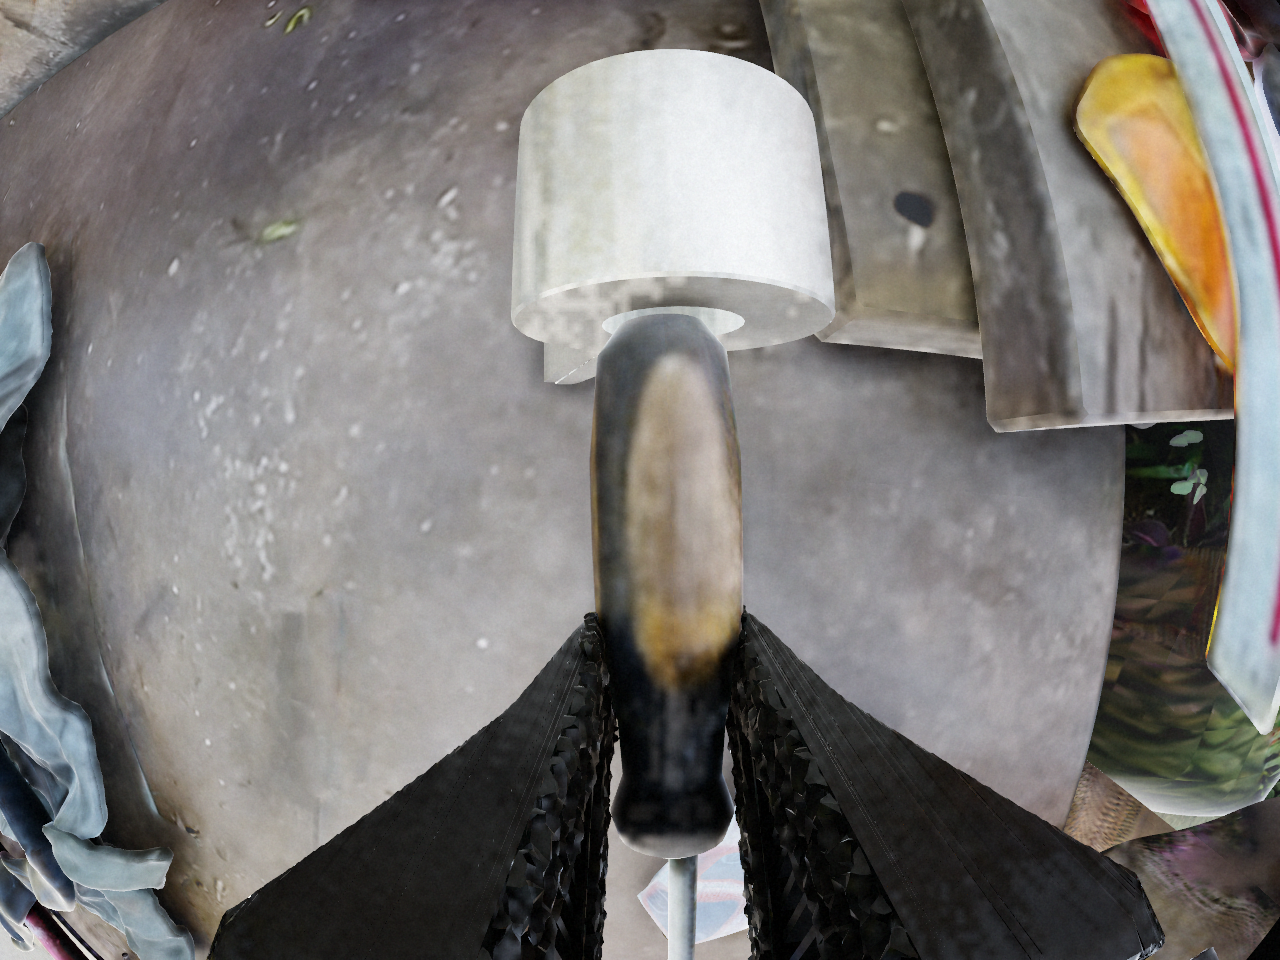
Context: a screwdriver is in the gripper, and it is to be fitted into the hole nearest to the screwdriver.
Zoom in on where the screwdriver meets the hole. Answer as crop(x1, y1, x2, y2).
crop(360, 160, 1040, 840)
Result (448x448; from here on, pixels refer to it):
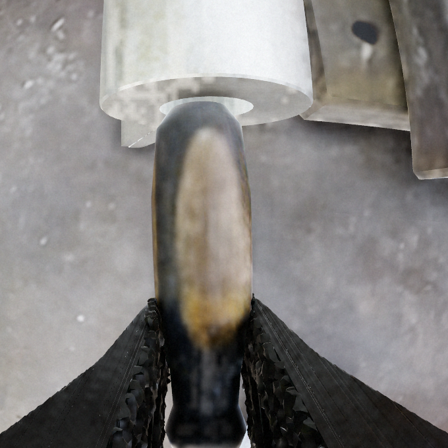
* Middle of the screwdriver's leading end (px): (198, 107)
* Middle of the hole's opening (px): (206, 108)
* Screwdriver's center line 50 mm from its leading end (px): (203, 310)
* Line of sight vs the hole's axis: 77°
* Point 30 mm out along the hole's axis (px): (208, 216)
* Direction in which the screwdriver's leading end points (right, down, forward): [-0.02, -1.00, 0.07]
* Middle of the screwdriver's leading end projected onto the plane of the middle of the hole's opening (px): (198, 99)
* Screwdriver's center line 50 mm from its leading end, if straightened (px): (201, 305)

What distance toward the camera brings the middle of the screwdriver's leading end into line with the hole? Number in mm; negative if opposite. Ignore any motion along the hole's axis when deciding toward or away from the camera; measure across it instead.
-10.4

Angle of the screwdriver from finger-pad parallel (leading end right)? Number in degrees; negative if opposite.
0

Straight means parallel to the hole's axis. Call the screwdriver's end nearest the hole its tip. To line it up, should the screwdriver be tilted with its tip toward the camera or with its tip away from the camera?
Tilt it 6° with its tip toward the camera.

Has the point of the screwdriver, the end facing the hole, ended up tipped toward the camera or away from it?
Away from it

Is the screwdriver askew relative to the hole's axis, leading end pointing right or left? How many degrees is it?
Left, 1°
